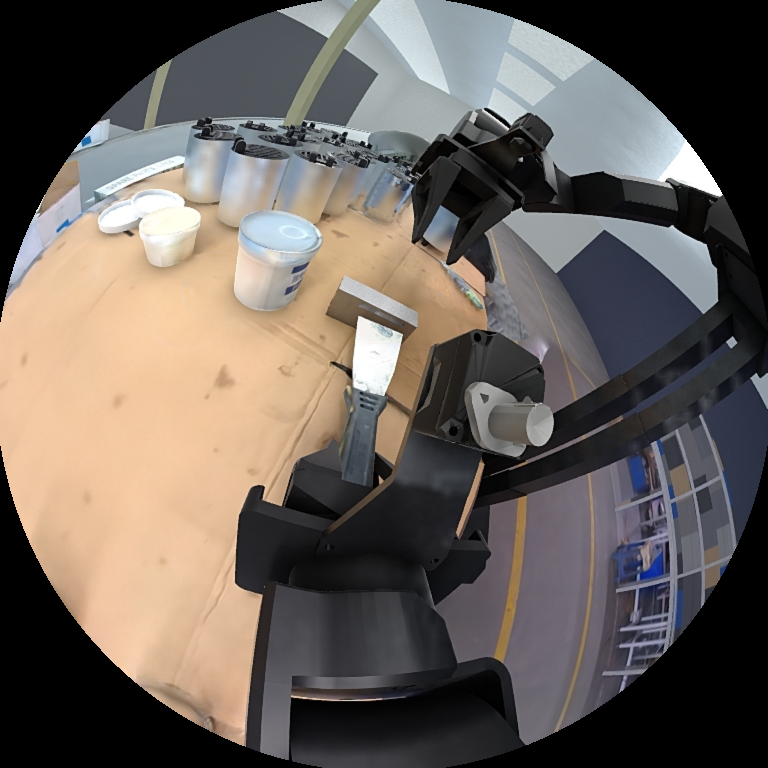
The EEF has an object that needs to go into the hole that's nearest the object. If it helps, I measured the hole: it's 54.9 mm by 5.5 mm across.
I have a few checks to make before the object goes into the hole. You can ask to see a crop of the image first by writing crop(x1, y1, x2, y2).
crop(220, 260, 490, 530)
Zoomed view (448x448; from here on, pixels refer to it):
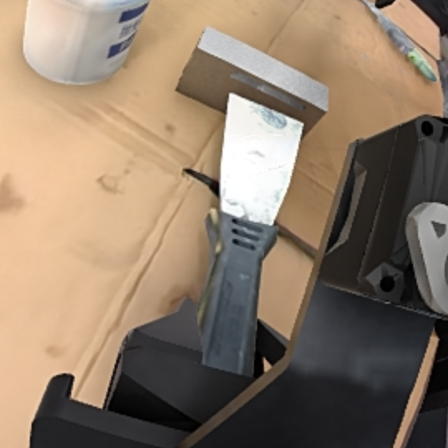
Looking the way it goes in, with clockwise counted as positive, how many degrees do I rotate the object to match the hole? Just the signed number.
+6
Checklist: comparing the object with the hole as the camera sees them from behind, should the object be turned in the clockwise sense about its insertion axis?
Yes
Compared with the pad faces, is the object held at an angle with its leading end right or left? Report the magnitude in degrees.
Right, 1°
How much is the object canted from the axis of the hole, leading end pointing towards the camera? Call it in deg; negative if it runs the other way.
-5
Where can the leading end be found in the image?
(266, 108)
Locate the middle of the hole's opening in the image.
(269, 91)
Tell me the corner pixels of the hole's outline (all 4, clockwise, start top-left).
(233, 70), (307, 106), (302, 111), (230, 76)
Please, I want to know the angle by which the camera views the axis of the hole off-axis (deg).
39°
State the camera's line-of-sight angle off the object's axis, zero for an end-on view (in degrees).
36°
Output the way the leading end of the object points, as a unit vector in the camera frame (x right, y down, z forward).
[0.11, -0.74, 0.67]
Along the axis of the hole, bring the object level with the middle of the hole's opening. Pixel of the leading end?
(270, 90)
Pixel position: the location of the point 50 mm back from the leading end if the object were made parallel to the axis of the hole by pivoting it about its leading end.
(256, 167)
